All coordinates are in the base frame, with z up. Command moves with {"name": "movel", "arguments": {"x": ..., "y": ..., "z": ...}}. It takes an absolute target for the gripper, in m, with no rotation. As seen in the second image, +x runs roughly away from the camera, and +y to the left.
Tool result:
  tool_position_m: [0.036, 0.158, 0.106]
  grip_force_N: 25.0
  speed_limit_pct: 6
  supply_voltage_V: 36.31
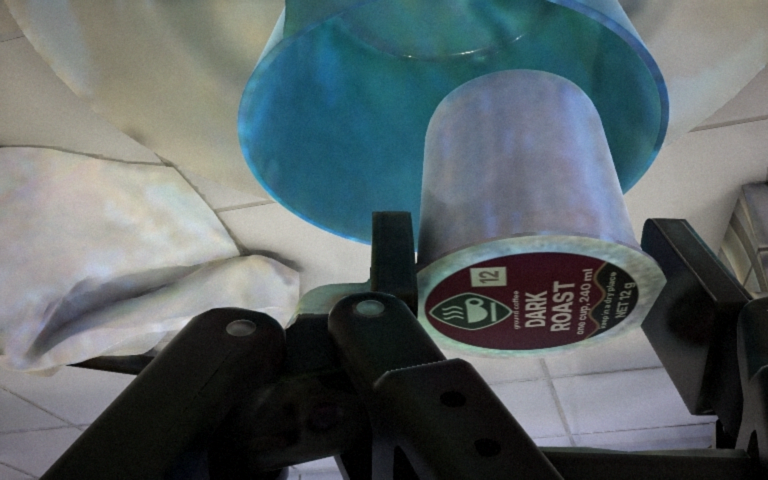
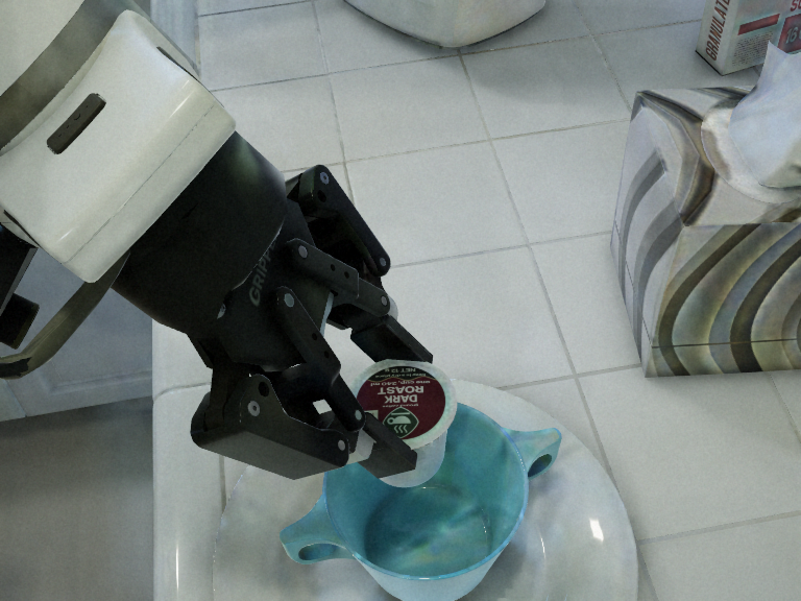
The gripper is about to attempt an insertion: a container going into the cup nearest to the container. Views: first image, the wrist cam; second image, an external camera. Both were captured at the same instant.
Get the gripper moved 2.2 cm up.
{"name": "movel", "arguments": {"x": 0.036, "y": 0.158, "z": 0.128}}

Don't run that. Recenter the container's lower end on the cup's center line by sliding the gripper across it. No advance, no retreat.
{"name": "movel", "arguments": {"x": 0.023, "y": 0.148, "z": 0.106}}

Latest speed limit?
6%
